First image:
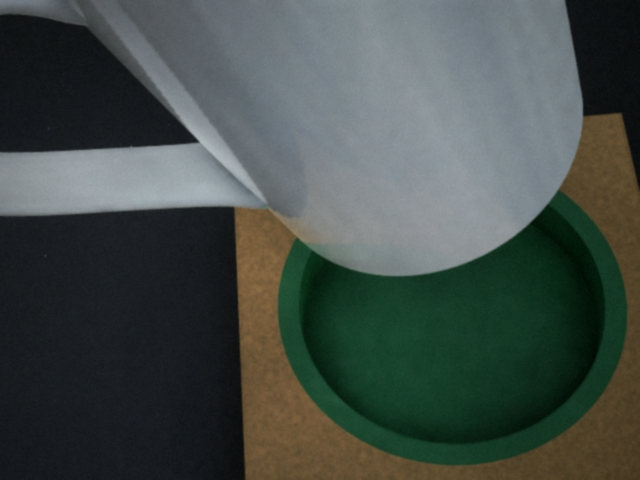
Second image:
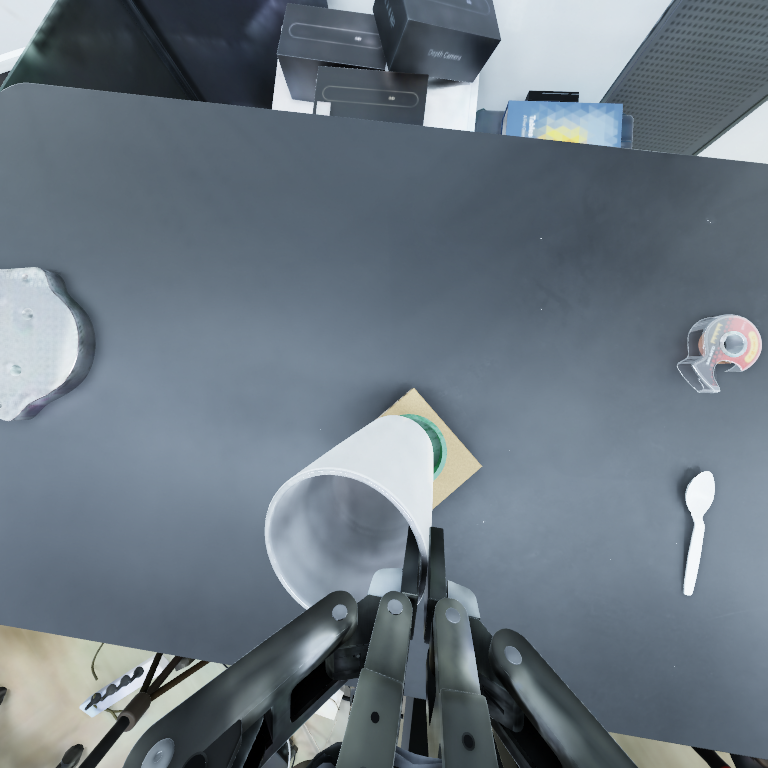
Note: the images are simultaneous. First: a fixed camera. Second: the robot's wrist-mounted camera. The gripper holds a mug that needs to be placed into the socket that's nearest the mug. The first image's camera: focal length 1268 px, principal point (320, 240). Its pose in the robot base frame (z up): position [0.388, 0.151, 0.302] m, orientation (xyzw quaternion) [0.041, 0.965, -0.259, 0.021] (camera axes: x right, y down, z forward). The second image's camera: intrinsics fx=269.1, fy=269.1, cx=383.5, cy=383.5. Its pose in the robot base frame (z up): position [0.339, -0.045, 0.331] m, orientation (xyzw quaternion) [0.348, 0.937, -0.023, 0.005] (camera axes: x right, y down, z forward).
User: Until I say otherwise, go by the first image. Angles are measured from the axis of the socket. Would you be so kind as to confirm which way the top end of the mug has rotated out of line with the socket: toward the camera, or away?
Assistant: Toward
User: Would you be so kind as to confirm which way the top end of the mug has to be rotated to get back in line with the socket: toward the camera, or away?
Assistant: Away
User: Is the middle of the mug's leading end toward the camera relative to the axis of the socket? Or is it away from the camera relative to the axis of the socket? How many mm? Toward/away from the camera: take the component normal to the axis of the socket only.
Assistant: 16.8 mm away
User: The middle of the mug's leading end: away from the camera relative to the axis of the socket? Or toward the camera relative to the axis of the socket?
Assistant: Away
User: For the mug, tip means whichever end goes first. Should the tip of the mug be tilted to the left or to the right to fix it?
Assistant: The tip should be tilted to the left.
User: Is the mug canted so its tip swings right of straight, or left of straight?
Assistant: Right
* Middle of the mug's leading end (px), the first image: (421, 133)
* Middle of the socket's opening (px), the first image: (450, 300)
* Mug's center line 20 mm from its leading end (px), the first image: (393, 80)
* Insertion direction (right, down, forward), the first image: [0.06, 0.50, 0.86]
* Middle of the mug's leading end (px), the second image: (395, 450)
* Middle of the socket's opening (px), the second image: (409, 451)
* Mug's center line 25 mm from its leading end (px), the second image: (389, 462)
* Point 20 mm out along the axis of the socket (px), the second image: (410, 455)
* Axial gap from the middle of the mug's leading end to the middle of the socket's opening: 44.5 mm
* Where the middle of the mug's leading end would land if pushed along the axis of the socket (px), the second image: (395, 442)
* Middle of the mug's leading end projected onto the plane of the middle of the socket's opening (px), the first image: (419, 237)
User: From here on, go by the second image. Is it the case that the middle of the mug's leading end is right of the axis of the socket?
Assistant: No
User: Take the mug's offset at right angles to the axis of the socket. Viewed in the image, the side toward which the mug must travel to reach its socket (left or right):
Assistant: Right
